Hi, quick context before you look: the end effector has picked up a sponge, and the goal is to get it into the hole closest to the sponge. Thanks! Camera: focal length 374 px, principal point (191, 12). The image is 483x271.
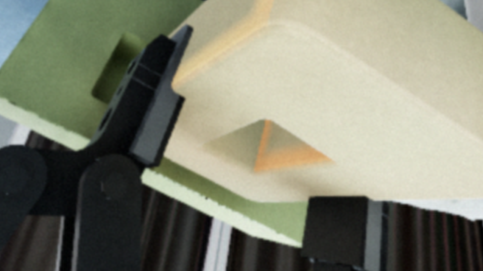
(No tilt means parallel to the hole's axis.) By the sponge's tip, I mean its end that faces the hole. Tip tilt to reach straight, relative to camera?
4° away from the camera.
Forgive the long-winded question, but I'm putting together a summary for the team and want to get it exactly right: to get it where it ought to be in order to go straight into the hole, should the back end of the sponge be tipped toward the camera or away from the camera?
Toward
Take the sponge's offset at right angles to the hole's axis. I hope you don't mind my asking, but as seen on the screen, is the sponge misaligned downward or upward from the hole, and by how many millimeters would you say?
Downward, 14.4 mm
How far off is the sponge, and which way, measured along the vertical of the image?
14.4 mm toward the bottom
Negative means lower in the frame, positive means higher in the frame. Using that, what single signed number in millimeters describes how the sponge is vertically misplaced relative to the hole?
-14.4 mm
